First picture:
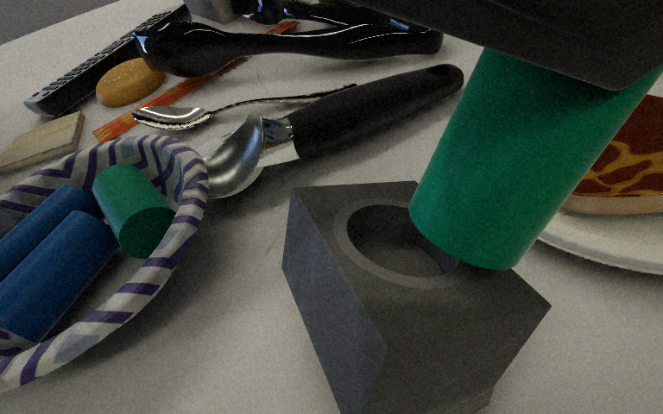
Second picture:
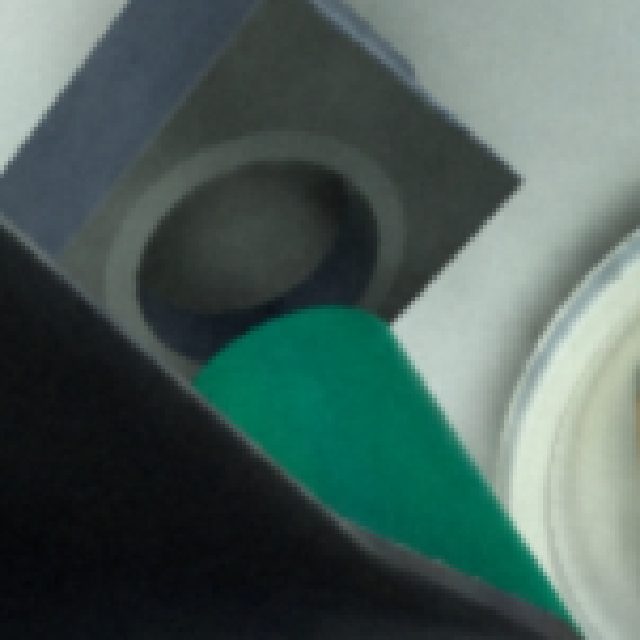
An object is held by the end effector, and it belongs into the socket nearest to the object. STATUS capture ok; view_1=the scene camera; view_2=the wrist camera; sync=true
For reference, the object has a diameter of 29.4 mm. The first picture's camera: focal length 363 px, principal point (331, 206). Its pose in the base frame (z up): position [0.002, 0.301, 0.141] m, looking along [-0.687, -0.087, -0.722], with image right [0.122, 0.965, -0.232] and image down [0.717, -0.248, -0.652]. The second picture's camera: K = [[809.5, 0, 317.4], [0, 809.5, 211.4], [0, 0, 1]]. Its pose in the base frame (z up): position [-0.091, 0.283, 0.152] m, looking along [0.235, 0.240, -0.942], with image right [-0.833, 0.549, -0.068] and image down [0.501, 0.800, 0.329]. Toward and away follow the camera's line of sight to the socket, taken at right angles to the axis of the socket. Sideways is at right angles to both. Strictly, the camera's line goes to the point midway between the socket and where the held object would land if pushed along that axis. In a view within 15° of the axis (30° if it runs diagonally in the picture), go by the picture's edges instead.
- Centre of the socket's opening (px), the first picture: (402, 236)
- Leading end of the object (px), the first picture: (462, 229)
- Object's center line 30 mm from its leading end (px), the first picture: (529, 118)
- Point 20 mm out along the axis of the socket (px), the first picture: (425, 171)
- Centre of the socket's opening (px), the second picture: (263, 270)
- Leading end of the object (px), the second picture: (292, 391)
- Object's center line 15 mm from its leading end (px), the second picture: (339, 491)
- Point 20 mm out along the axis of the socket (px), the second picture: (318, 380)
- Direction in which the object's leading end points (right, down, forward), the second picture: [-0.37, -0.59, 0.71]
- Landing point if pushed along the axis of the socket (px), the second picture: (273, 348)
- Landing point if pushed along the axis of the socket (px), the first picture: (451, 253)

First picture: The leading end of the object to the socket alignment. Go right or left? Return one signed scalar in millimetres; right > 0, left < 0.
-13.4

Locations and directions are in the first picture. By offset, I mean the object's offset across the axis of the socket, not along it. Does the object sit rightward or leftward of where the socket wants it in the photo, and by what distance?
Rightward, 13.4 mm

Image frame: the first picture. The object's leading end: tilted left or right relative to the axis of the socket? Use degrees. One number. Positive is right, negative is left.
-6
